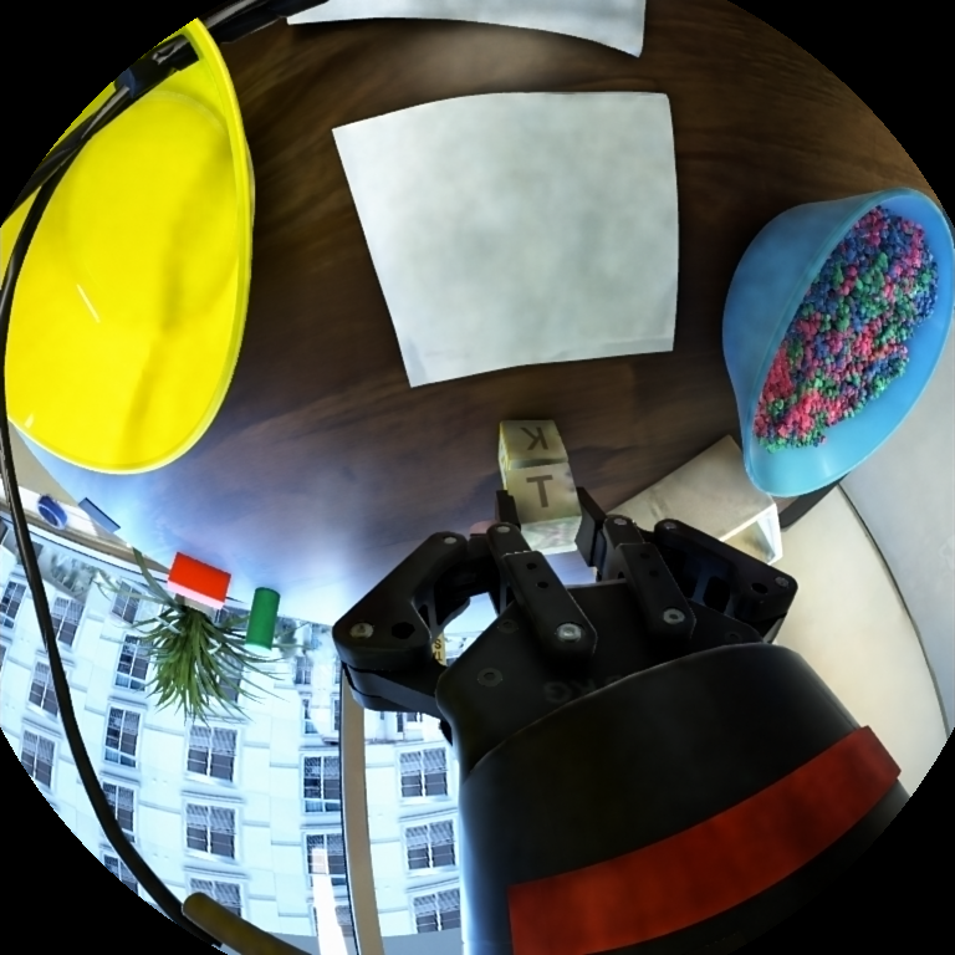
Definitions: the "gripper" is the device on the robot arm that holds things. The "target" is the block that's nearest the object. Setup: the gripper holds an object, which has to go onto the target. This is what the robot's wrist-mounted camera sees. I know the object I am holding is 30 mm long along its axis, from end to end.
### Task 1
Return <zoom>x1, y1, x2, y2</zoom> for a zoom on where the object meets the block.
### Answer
<zoom>480, 400, 610, 530</zoom>
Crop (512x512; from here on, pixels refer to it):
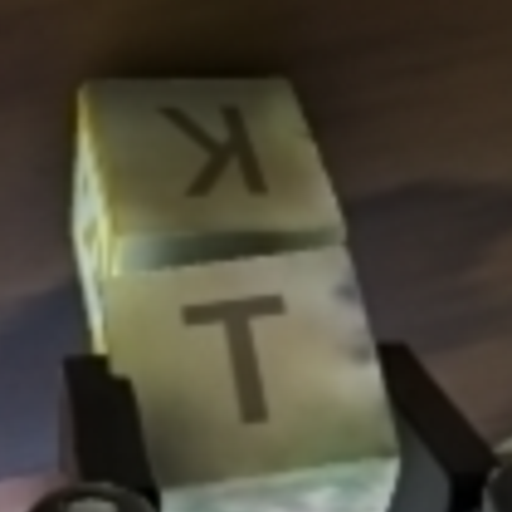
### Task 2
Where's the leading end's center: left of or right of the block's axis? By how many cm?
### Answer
0.03 cm left
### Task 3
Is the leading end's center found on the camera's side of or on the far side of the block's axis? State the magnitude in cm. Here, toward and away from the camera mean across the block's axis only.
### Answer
0.16 cm to the camera's side
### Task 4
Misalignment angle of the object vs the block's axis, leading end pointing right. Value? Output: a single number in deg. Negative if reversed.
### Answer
+3
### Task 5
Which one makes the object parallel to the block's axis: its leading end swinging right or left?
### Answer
left
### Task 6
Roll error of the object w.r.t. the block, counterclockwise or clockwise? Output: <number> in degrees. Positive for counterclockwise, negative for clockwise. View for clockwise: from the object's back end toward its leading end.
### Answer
+9
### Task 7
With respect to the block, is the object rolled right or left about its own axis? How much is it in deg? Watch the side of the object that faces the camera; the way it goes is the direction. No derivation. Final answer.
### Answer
9° left
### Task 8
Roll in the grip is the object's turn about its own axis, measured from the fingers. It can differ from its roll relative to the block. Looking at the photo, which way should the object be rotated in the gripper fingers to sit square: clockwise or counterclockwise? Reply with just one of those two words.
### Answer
clockwise
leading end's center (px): [225, 339]
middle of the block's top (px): [221, 311]
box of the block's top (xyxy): [100, 224, 351, 391]
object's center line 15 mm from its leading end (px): [243, 437]
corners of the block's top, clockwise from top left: [116, 236], [351, 224], [310, 377], [100, 391]
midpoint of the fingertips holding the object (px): [228, 424]
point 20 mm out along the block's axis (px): [252, 438]
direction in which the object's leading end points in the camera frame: [-0.04, -0.75, 0.66]
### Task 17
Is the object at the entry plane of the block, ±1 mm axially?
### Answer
no
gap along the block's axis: 0.58 cm
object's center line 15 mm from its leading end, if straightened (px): [249, 436]
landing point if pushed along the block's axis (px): [217, 304]
